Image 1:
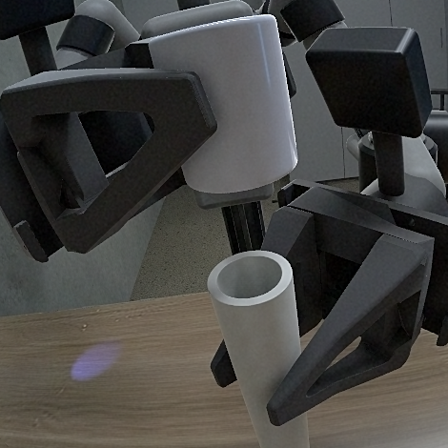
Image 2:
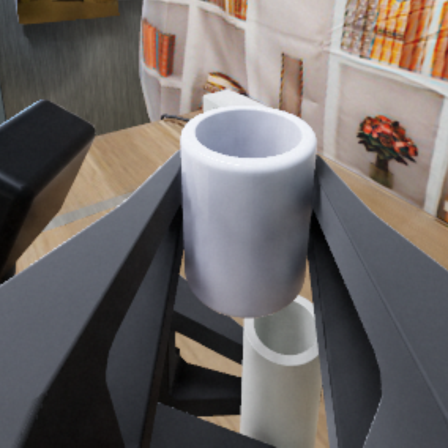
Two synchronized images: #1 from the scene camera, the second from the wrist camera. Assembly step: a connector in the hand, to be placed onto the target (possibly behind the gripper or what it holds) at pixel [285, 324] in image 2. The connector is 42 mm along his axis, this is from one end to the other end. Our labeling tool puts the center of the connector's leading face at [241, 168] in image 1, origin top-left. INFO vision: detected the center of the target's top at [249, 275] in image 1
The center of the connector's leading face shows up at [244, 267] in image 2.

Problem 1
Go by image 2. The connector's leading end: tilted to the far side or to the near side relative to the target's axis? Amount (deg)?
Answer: far side, 1°

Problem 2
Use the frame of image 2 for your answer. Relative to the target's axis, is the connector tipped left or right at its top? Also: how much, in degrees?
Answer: 0°

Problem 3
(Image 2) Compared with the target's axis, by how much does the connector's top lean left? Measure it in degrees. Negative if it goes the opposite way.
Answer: 0

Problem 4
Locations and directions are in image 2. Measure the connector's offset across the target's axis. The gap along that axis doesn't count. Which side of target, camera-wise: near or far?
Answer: Near.

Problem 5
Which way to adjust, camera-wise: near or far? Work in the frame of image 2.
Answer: Far.

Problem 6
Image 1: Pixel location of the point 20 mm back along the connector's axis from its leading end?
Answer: [227, 103]

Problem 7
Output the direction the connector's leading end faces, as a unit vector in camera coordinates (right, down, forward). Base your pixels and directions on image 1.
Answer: [0.19, 0.78, 0.60]

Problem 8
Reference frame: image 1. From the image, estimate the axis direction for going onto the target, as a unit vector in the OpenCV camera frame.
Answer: [0.17, 0.77, 0.61]

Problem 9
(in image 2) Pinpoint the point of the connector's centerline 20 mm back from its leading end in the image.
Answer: [246, 206]

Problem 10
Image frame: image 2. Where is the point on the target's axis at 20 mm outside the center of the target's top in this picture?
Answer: [288, 273]

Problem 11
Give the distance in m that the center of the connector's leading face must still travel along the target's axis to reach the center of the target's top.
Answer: 0.0280 m

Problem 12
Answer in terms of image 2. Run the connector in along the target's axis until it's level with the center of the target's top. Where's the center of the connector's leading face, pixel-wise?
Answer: [242, 343]

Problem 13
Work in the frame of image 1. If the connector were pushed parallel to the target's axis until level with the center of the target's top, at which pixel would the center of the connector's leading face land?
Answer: [256, 246]

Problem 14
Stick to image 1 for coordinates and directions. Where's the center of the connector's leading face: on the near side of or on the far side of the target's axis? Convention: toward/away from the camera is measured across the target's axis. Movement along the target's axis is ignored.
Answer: far side

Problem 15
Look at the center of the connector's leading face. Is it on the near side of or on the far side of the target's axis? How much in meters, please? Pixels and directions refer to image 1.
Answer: far side, 0.0145 m
